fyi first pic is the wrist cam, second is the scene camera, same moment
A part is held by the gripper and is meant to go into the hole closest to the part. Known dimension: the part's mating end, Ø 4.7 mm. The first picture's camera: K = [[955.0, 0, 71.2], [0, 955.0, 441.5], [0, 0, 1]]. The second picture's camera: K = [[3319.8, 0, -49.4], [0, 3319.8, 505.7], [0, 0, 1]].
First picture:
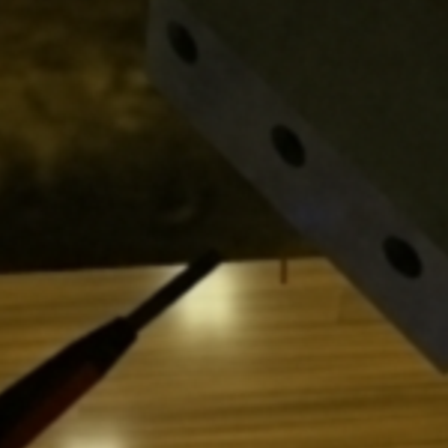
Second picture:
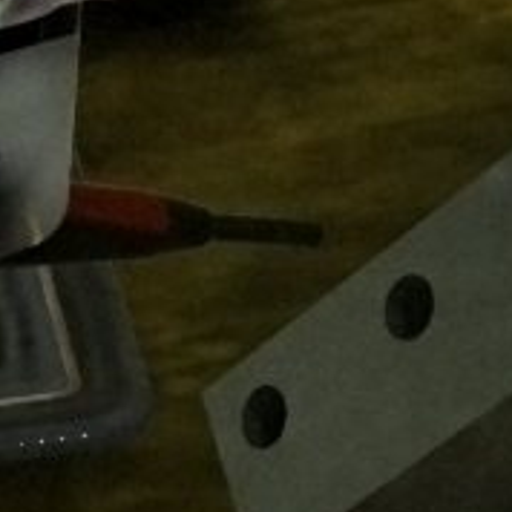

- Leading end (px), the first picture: (216, 254)
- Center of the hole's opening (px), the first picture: (288, 146)
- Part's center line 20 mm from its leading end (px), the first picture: (109, 344)
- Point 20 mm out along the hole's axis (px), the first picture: (186, 224)
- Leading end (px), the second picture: (312, 234)
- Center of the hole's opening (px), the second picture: (408, 307)
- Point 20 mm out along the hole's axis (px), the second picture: (274, 277)
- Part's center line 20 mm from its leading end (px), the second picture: (174, 222)
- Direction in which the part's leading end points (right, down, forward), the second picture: [0.75, 0.00, 0.66]
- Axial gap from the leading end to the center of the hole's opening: 20.4 mm
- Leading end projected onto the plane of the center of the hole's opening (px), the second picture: (449, 266)
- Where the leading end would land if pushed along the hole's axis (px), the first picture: (321, 173)
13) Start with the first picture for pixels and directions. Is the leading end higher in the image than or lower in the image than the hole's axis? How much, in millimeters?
6.1 mm lower
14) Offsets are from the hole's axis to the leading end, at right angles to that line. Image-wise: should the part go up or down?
Up
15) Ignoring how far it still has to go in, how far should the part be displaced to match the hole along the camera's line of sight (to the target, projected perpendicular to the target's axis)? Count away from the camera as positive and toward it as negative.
+3.1 mm
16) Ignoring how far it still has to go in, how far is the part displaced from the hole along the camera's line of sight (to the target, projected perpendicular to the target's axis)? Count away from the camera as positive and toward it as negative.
-3.1 mm
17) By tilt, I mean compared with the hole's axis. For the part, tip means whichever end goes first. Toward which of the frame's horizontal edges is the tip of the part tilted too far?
Toward the top edge
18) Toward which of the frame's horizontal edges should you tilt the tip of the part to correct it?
Toward the bottom edge
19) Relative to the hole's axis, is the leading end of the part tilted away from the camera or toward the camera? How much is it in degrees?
7 deg toward
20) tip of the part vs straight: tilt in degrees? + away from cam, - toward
-7°
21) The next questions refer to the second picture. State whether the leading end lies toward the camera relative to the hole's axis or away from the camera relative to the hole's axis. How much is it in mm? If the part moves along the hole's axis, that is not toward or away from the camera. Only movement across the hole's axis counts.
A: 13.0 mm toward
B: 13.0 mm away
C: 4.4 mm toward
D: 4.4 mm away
C
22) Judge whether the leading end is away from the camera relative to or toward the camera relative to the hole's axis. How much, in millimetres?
4.4 mm toward
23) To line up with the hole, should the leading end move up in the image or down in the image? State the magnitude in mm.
5.2 mm down
